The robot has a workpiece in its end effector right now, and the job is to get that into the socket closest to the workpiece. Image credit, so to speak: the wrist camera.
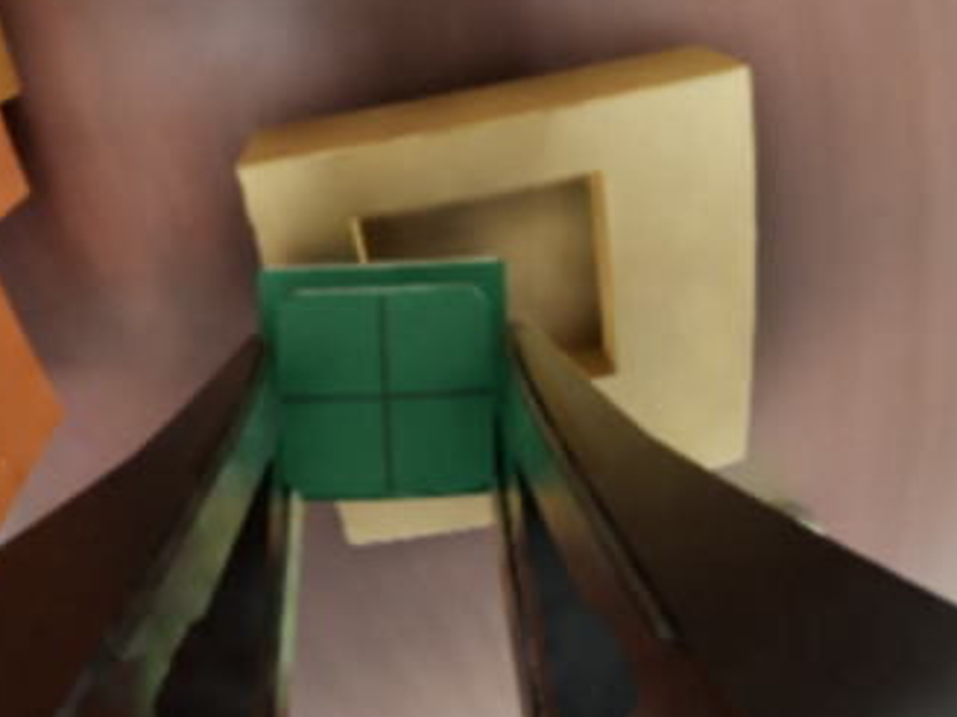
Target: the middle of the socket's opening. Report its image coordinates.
(495, 305)

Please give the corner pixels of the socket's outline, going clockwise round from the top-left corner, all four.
(350, 219), (601, 169), (617, 374), (397, 419)

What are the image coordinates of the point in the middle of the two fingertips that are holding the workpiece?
(385, 369)

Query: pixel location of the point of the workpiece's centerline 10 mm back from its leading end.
(385, 389)

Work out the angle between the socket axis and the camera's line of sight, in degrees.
31 deg

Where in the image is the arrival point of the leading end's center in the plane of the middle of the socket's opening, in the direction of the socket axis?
(385, 332)

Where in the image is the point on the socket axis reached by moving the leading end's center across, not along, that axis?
(506, 343)

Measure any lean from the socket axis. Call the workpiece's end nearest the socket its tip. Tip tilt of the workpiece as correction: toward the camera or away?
As correction, the tip should be tilted 23° toward the camera.

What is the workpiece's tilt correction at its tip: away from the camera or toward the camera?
The tip needs 23° toward the camera.

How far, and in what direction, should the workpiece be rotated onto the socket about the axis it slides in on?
8 degrees counterclockwise

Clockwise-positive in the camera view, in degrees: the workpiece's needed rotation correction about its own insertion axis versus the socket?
-8°

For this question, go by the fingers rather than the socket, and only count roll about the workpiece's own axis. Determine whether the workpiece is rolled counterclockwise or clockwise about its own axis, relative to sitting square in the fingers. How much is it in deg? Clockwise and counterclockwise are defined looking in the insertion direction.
clockwise, 1 deg

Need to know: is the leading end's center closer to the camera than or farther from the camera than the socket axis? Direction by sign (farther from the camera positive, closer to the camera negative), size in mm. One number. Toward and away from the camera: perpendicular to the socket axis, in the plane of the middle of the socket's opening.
1.6

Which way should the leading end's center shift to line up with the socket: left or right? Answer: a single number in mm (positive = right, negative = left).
17.0

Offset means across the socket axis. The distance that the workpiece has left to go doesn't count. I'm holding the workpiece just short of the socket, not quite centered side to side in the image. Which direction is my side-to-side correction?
Rightward.
